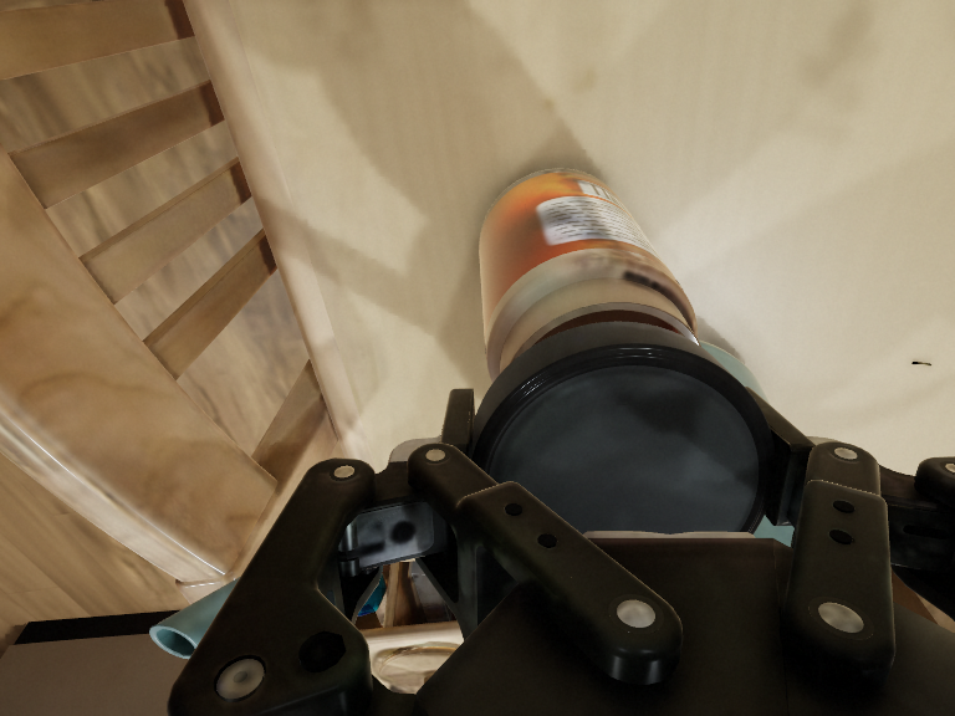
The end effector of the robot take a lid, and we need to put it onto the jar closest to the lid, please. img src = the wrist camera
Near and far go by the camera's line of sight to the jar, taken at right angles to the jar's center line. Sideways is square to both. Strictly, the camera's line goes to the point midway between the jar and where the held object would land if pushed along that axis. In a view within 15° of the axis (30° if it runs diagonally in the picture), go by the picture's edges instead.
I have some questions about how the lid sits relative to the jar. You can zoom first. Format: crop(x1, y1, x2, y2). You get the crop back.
crop(290, 210, 750, 670)
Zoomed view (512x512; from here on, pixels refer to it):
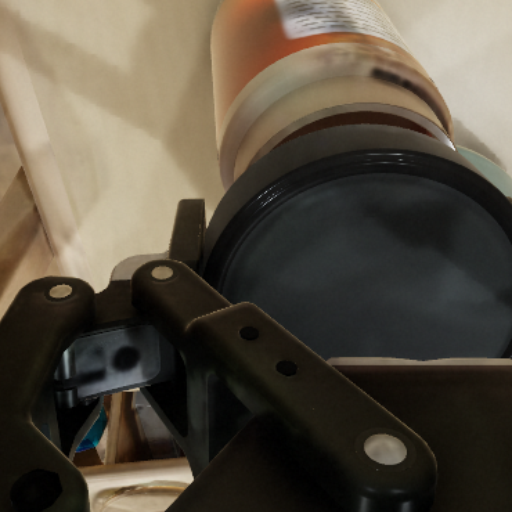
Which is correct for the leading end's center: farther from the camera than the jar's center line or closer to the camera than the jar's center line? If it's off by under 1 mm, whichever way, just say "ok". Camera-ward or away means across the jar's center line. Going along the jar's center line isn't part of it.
closer
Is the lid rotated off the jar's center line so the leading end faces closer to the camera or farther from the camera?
farther
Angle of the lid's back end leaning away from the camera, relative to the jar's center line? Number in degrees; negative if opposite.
-14
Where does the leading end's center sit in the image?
(352, 270)
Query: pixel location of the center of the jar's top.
(349, 200)
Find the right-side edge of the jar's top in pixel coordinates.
(463, 166)
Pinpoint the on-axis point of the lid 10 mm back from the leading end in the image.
(361, 292)
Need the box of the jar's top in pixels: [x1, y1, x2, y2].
[237, 101, 463, 280]
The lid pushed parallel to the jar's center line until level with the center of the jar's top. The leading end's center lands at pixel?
(326, 184)
